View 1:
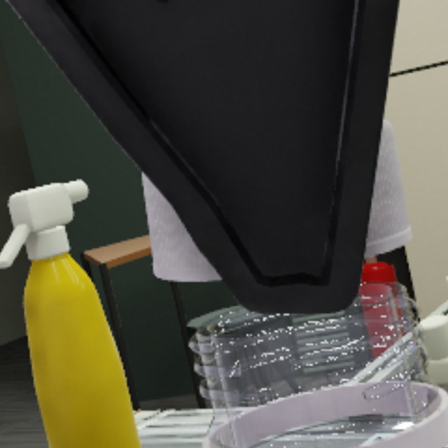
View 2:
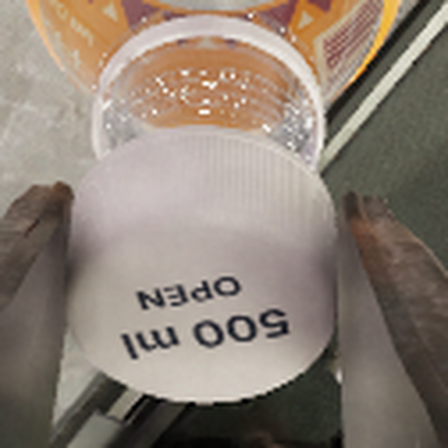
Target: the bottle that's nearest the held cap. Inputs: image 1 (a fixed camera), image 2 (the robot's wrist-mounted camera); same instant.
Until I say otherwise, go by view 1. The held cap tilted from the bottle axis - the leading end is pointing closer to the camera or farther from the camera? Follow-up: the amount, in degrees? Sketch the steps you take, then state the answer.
If it were straight, the held cap would be seen about 83° from end-on
It's seen about 82° from end-on
Its back end leans 83 - 82 = 1° closer to the camera, so its leading end points farther from the camera
Answer: Farther, 1 degree
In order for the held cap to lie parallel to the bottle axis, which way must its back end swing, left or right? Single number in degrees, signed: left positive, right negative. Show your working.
Leading end at [281, 254]
10 mm back along its center line: [269, 170]
If it were straight, that would be at [263, 171]
The difference has a component of 6.2 px right
At about 8.64 px/mm, that's 6.2 / 8.64 = 0.7 mm
Its back end leans asin(0.7 / 10) = 4° that way, so its leading end points left
Answer: 4
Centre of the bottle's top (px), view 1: [295, 308]
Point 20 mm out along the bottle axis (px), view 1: [259, 142]
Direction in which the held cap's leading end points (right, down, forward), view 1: [0.15, 0.98, 0.12]
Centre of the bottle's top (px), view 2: [203, 194]
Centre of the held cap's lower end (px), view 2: [203, 228]
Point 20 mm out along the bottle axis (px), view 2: [199, 310]
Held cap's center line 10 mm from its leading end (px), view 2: [200, 291]
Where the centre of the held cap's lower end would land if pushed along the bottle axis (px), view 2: [204, 192]
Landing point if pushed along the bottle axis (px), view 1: [293, 309]
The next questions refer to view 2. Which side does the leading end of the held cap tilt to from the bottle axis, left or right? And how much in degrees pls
0 degrees
